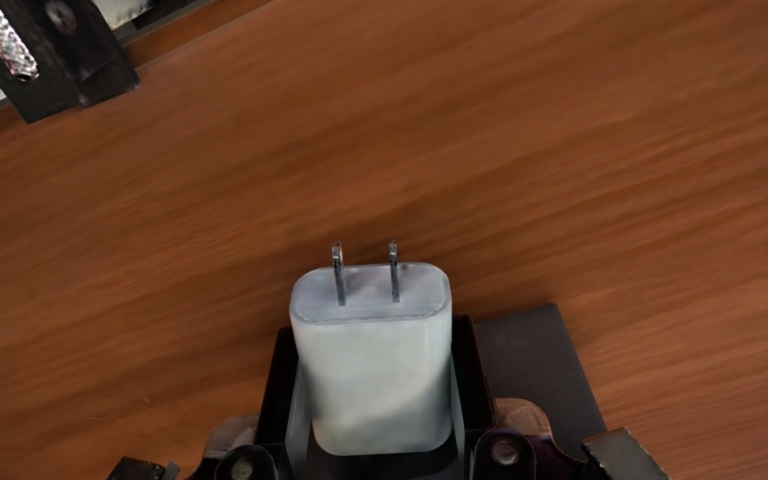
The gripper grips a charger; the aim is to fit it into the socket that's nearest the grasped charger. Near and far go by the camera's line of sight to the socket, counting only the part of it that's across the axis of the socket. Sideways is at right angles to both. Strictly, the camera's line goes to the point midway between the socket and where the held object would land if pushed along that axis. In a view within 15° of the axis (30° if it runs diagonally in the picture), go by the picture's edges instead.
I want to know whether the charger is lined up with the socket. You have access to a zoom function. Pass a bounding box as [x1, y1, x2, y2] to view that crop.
[150, 100, 530, 480]
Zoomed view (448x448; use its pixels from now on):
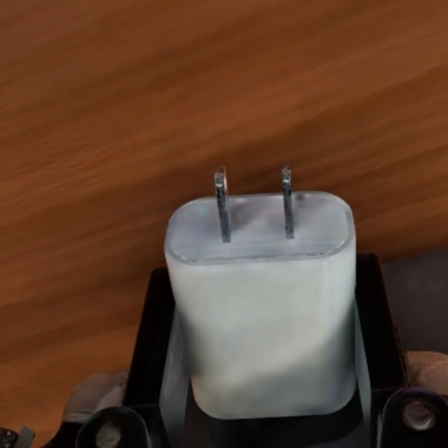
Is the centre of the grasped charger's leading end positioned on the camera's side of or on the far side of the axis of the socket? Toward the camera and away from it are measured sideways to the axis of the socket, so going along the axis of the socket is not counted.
Far side
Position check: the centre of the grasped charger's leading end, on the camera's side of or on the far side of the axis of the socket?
Far side
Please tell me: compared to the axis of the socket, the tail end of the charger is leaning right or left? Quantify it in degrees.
14 deg right
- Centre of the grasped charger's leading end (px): [274, 377]
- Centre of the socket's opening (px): [286, 406]
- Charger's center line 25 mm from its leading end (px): [267, 303]
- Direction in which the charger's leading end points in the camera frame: [0.07, 0.83, 0.55]
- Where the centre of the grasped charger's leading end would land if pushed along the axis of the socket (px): [284, 396]
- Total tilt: 15 deg
